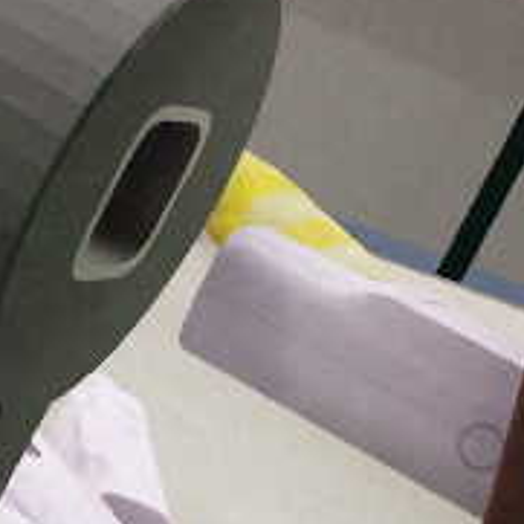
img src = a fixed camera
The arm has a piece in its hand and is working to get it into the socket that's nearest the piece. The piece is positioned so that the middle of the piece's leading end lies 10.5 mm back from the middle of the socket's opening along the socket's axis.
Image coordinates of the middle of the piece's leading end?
(218,282)
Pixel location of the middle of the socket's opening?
(144,192)
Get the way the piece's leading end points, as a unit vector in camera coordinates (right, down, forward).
[-0.82, -0.43, 0.37]
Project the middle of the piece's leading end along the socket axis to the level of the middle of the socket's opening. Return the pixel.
(126,227)
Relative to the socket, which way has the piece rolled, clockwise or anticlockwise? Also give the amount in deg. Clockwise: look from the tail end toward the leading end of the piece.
anticlockwise, 1°
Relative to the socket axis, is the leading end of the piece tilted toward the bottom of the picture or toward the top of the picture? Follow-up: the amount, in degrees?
down, 2°
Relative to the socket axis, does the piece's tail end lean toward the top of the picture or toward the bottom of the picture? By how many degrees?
up, 2°
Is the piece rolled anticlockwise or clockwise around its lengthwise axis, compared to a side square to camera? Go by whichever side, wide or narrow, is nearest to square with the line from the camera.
anticlockwise
